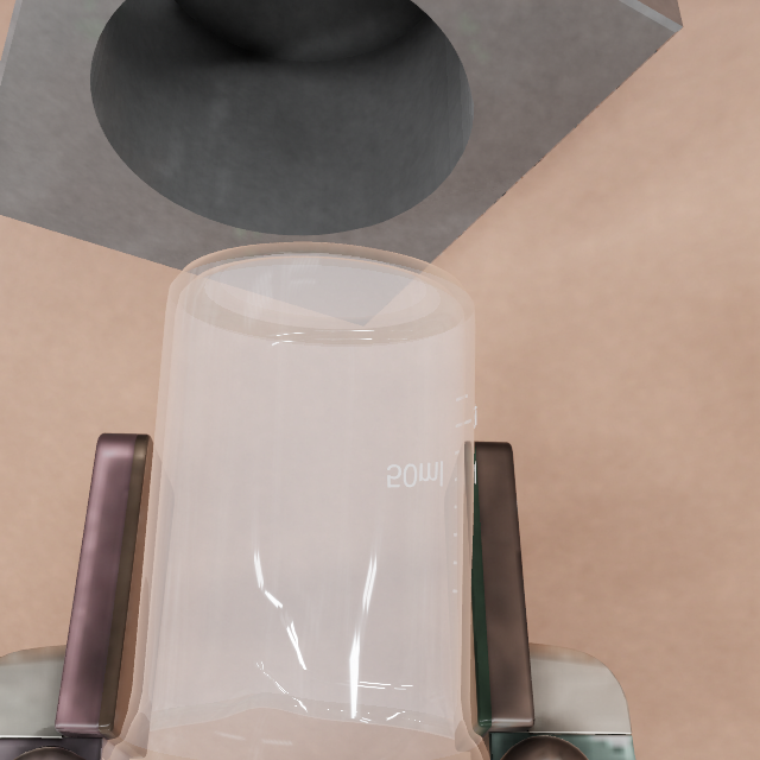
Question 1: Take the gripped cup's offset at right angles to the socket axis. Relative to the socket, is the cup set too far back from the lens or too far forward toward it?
Too far back from the lens, 20.4 mm.

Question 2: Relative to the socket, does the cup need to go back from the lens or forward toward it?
Forward toward the lens, 20.4 mm.

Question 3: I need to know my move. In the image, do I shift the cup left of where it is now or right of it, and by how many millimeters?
Left of it, 6.6 mm

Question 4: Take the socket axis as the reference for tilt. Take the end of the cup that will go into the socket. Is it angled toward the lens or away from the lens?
Toward the lens

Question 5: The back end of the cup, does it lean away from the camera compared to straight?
Yes

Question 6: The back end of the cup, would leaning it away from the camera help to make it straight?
No
